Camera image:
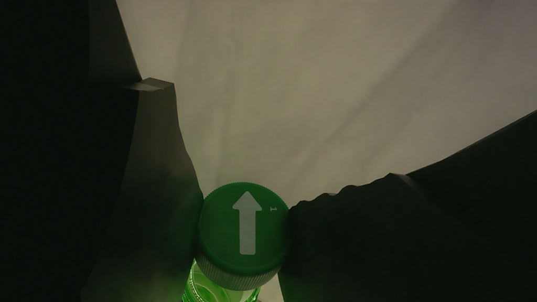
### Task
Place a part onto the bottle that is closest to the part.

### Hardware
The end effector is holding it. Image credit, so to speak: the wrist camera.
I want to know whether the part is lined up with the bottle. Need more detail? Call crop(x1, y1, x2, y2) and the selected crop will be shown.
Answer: crop(150, 162, 290, 302)
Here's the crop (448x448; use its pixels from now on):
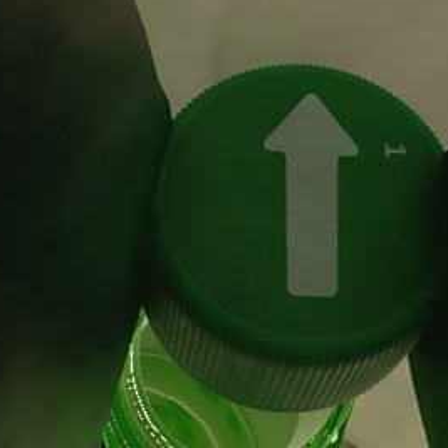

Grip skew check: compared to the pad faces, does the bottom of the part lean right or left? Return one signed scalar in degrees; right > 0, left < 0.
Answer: -1

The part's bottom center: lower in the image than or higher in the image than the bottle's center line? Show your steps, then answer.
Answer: Bottom at (290, 250), bottle at (248, 342)
Gap along the axis ≈ 9.0 mm
Pushed straight on, it lands at (268, 282)
Its miss has a component of 62.2 px up in the image
Scale that way ≈ 9.82 px/mm
Offset = 62.2 / 9.82 = 6.3 mm
So: Higher

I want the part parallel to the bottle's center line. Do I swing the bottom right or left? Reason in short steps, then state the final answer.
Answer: Bottom at (290, 250)
10 mm back along its center line: (307, 201)
If it were straight, that would be at (320, 208)
The difference has a component of 13.3 px left
At about 10.54 px/mm, that's 13.3 / 10.54 = 1.3 mm
Its upper end leans asin(1.3 / 10) = 7° that way, so its bottom points right
So: Left

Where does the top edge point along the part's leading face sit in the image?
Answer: (299, 124)

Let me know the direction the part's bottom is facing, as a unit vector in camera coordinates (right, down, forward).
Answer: [-0.23, 0.69, 0.68]

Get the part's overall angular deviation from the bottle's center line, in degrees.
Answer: 8°
